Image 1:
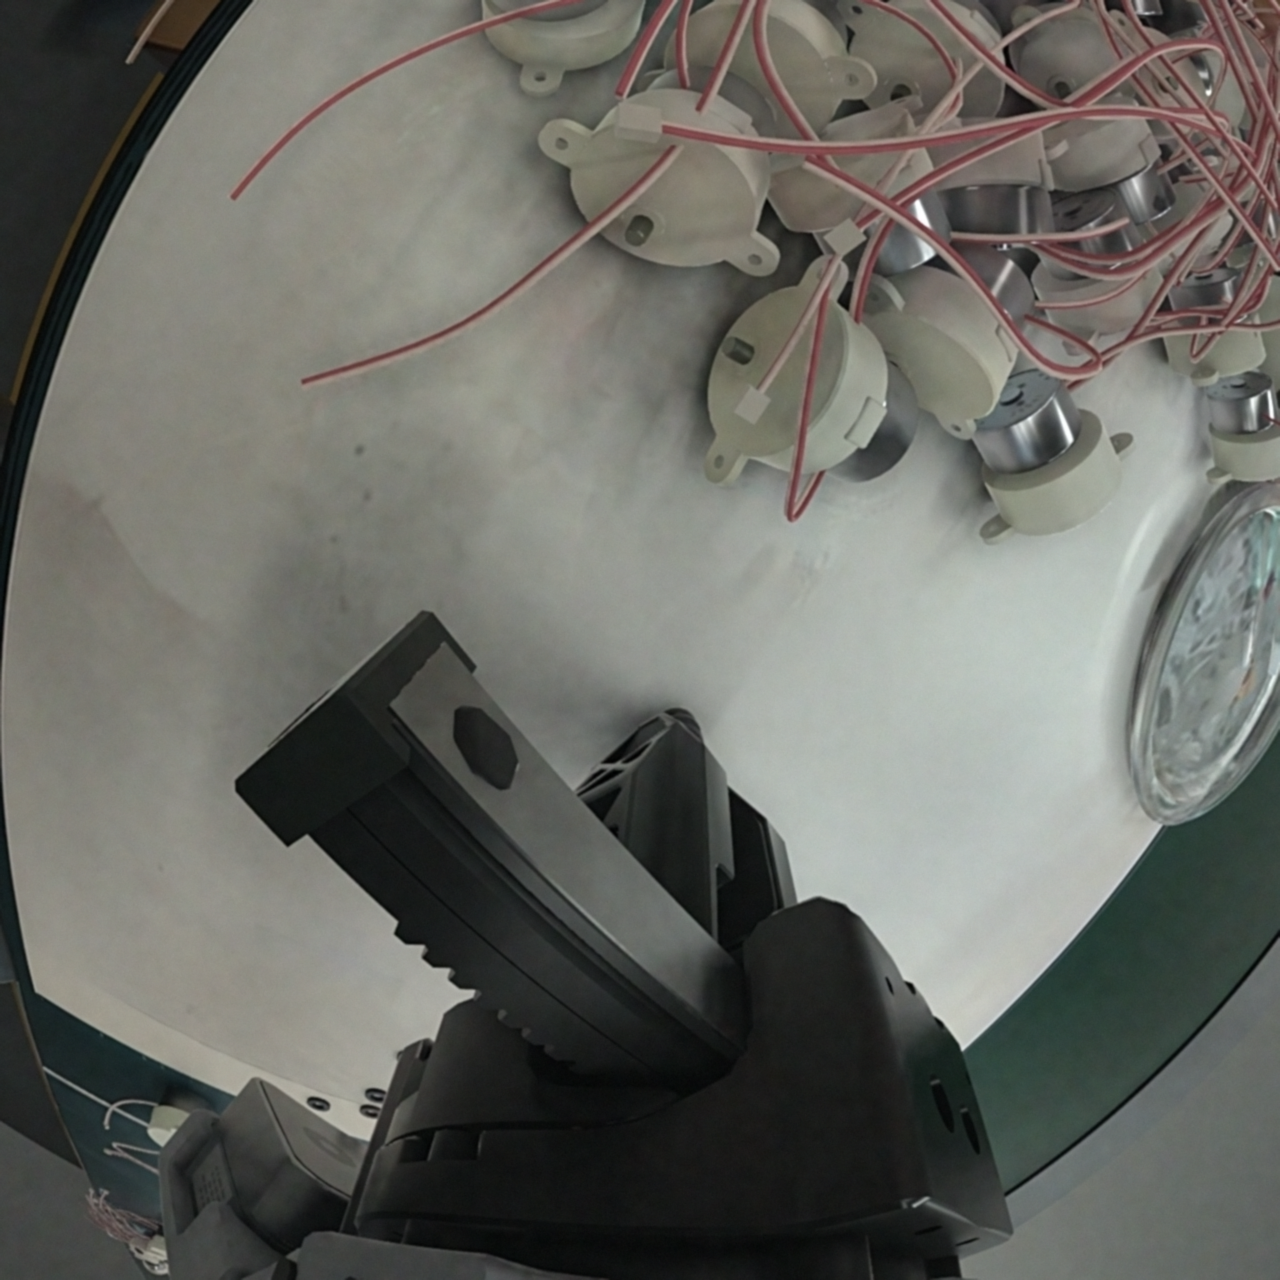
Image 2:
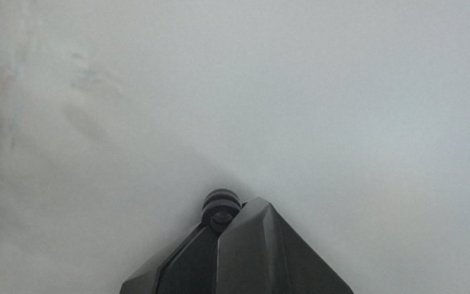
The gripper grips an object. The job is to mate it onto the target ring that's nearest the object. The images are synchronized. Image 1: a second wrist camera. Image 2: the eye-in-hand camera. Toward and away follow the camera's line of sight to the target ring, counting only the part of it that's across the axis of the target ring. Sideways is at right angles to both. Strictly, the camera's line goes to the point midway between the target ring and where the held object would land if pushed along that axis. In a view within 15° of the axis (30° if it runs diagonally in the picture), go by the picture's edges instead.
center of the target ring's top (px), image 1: x=679, y=737
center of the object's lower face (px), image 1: x=681, y=741
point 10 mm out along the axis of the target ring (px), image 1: x=690, y=761
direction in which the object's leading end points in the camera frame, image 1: [0.08, -0.41, 0.91]
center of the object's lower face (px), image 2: x=222, y=216
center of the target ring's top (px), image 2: x=222, y=213
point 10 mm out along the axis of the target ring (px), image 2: x=220, y=230
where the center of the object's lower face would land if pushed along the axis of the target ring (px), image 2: x=222, y=213
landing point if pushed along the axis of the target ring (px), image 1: x=679, y=737
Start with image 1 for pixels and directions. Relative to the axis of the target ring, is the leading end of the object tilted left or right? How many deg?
13.8° right
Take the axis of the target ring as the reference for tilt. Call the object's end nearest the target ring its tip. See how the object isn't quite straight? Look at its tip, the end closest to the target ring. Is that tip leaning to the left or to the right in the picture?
Right
